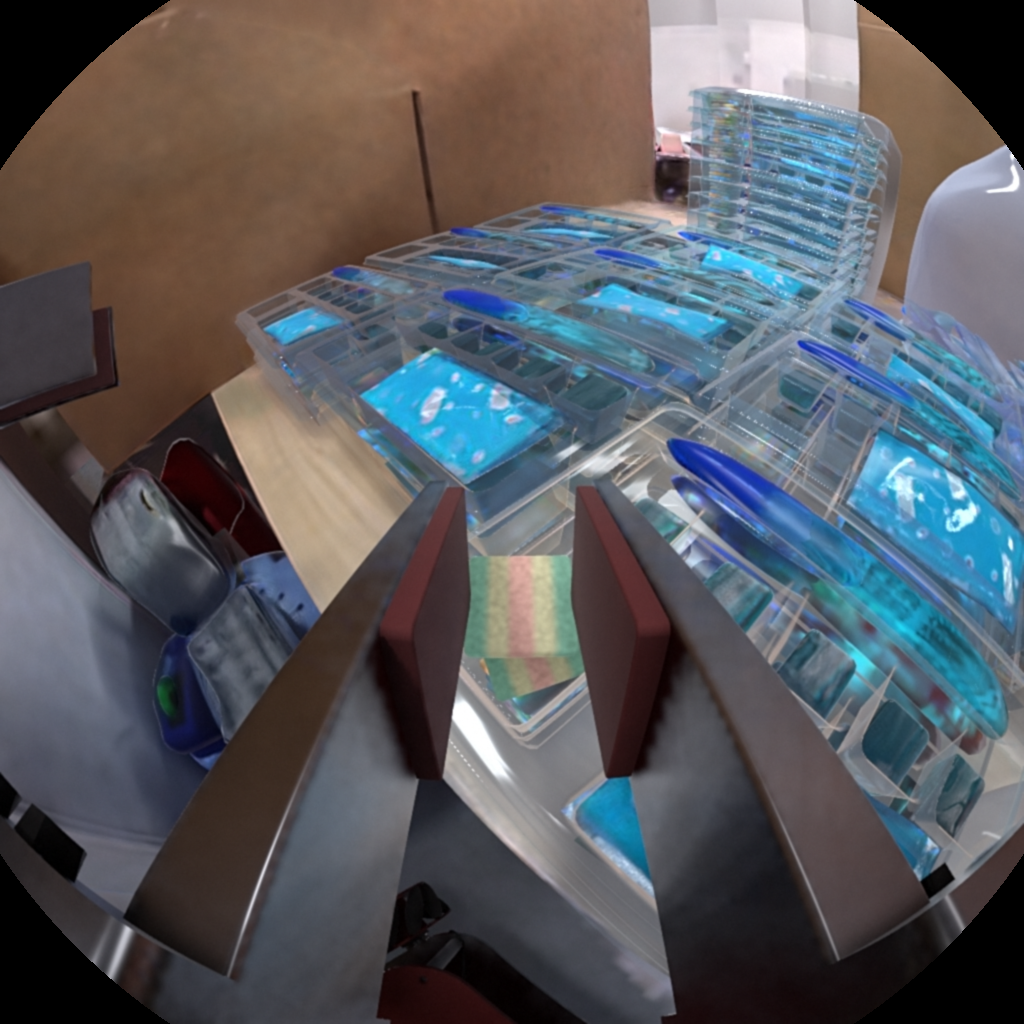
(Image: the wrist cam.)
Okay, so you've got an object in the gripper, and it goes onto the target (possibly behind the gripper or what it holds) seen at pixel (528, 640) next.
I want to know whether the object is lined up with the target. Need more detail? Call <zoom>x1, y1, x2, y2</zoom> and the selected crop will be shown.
<zoom>420, 550, 640, 770</zoom>
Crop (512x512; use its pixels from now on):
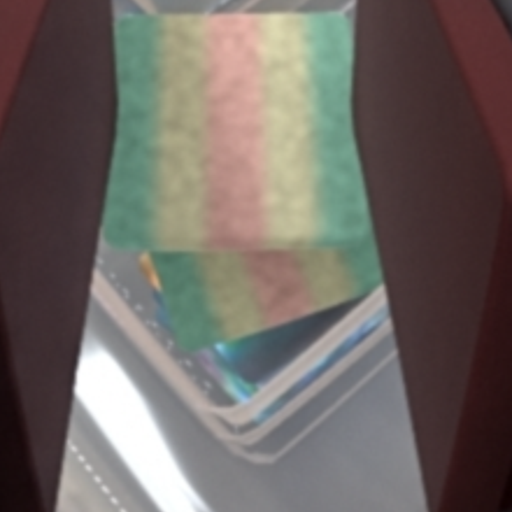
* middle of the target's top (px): (251, 211)
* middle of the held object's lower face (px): (234, 134)
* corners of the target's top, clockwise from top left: (116, 149), (316, 84), (400, 274), (178, 351)
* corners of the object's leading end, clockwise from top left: (117, 29), (347, 27), (368, 249), (104, 252)
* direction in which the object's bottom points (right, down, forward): [0.01, 0.66, 0.75]
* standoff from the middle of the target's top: 12.5 mm
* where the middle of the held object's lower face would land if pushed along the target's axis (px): (245, 194)
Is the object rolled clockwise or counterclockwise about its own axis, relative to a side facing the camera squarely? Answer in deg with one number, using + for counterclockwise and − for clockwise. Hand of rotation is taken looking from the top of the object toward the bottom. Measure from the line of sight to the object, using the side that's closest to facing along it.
2
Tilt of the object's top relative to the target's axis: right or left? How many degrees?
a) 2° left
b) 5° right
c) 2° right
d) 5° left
b
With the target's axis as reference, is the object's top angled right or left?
right
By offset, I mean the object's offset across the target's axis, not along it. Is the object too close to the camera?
No.
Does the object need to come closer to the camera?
Yes.
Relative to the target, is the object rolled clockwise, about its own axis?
yes
